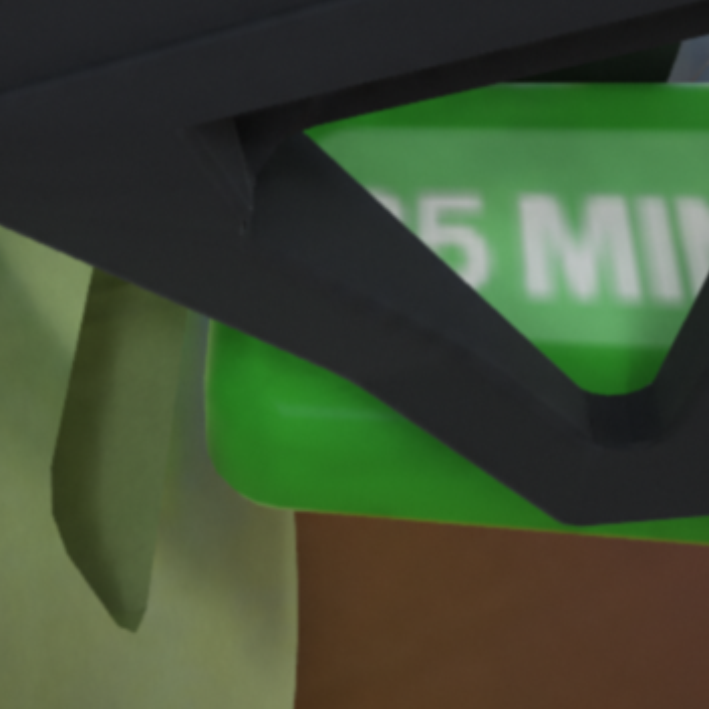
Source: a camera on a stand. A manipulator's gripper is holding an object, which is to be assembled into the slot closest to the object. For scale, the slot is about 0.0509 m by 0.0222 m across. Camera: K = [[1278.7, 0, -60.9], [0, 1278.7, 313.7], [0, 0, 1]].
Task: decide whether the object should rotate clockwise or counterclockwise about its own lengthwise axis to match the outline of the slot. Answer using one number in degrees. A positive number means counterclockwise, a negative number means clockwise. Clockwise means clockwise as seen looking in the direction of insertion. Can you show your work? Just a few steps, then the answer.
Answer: Across its leading end, its midline runs from (201, 444) to (228, 146)
Matched to the slot, that would run from (201, 431) to (228, 160)
So it's rolled about 6° counterclockwise
Answer: -6

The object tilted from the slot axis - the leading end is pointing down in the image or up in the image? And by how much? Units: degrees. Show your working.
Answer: Leading end at (216, 282)
30 mm back along its center line: (507, 294)
If it were straight, that would be at (505, 226)
The difference has a component of 66.8 px down in the image
At about 9.77 px/mm, that's 66.8 / 9.77 = 6.8 mm
Its rear end leans asin(6.8 / 30) = 13° that way, so its leading end points up in the image
Answer: Up, 13°

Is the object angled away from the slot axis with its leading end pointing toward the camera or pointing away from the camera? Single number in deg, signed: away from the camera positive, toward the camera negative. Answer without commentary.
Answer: -14

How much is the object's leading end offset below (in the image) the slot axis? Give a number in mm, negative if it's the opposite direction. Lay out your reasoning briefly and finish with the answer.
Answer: Leading end at (216, 282), slot at (130, 372)
Gap along the axis ≈ 4.9 mm
Pushed straight in, it lands at (174, 290)
Its miss has a component of 73.1 px up in the image
Scale that way ≈ 9.39 px/mm
Offset = 73.1 / 9.39 = 7.8 mm
Answer: -7.8

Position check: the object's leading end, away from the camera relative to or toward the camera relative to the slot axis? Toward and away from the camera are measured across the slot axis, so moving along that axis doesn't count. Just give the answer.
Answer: Away

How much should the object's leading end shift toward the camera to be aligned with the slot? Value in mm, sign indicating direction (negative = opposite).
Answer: 18.3
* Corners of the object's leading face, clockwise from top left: (228, 92), (228, 196), (203, 488), (200, 394)
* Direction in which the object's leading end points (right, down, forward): [-0.97, -0.05, 0.26]
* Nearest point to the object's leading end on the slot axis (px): (176, 365)
